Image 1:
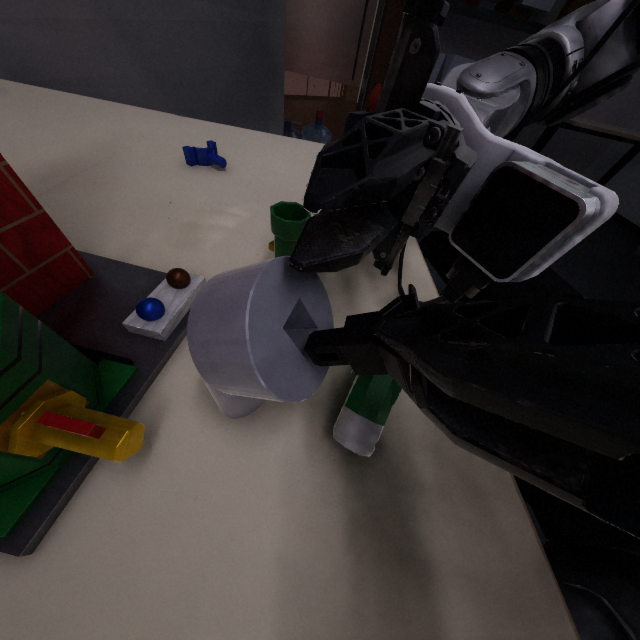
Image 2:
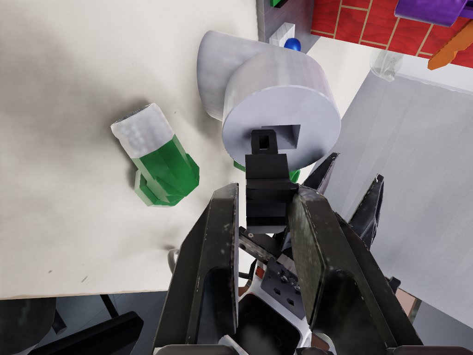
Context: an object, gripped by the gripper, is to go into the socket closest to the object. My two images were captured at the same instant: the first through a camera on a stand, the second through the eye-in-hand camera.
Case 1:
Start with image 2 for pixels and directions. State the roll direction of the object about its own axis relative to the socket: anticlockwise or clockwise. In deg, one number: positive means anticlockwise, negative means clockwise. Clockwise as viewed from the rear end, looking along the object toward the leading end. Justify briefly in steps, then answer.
Across its leading end, its midline runs from (251, 134) to (273, 134)
Matched to the socket, that would run from (251, 135) to (273, 134)
So it's rolled about 2° clockwise
So: -2

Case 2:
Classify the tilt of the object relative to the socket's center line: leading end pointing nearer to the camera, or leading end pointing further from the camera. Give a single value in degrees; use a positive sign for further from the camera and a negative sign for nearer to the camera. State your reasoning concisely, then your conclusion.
If it were straight, the object would be seen about 43° from end-on
It's seen about 48° from end-on
Its rear end leans 48 - 43 = 5° further from the camera, so its leading end points nearer to the camera
So: -5

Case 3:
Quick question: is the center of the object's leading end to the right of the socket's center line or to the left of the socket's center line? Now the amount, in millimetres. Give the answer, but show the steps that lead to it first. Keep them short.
Leading end at (262, 134), socket at (279, 138)
Gap along the axis ≈ 1.7 mm
Pushed straight in, it lands at (262, 132)
Its miss has a component of 16.7 px to the left
Scale that way ≈ 1.97 px/mm
Offset = 16.7 / 1.97 = 8.5 mm
So: left, 8.5 mm

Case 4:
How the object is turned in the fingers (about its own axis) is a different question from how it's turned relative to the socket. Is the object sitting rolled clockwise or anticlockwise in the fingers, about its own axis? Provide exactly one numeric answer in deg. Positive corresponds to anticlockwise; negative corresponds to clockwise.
1

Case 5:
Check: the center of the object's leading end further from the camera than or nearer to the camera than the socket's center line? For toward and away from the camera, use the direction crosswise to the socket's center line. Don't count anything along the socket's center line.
nearer
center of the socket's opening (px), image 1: (302, 328)
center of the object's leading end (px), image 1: (311, 349)
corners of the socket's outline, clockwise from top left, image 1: (299, 297), (317, 328), (305, 358), (282, 327)
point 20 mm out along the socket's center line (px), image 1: (345, 325)
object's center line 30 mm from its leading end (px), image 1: (380, 342)
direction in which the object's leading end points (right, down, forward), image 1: [-0.88, 0.14, 0.45]
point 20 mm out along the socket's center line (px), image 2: (283, 167)
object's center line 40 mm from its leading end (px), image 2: (267, 207)
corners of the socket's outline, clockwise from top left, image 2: (261, 126), (300, 124), (296, 149), (260, 150)
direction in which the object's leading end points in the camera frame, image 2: [0.00, -0.85, 0.53]
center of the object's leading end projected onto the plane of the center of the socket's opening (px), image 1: (307, 349)

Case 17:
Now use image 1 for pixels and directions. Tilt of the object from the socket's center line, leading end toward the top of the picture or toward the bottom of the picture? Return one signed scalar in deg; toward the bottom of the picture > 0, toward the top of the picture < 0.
4

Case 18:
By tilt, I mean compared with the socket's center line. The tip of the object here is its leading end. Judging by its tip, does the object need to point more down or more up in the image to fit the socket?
up

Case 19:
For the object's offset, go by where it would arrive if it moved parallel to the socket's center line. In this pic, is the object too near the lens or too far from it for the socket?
Too far

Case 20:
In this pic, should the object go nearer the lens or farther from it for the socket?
Nearer
